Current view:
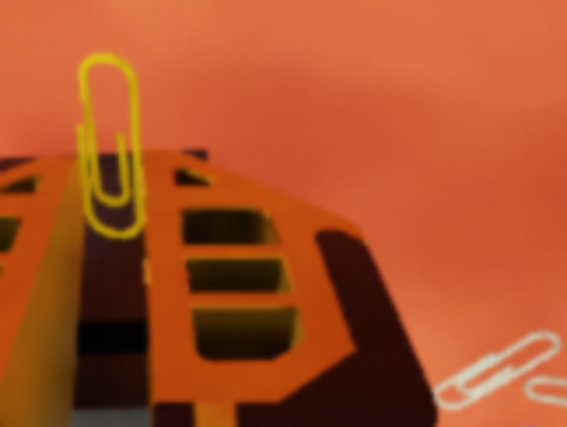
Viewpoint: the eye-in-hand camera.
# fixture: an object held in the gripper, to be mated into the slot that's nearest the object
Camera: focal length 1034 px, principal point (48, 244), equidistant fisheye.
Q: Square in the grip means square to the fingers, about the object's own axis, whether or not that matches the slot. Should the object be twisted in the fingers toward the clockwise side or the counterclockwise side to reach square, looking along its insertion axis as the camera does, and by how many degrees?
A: the counterclockwise side, 13.3 degrees
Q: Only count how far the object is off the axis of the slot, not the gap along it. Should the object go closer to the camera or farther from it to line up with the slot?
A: Closer
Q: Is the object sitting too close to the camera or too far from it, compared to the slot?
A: Too far
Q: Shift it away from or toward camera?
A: Toward
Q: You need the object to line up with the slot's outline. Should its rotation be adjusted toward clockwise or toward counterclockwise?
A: It should be adjusted toward counterclockwise.
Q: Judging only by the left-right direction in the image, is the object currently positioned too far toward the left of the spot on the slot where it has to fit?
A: No
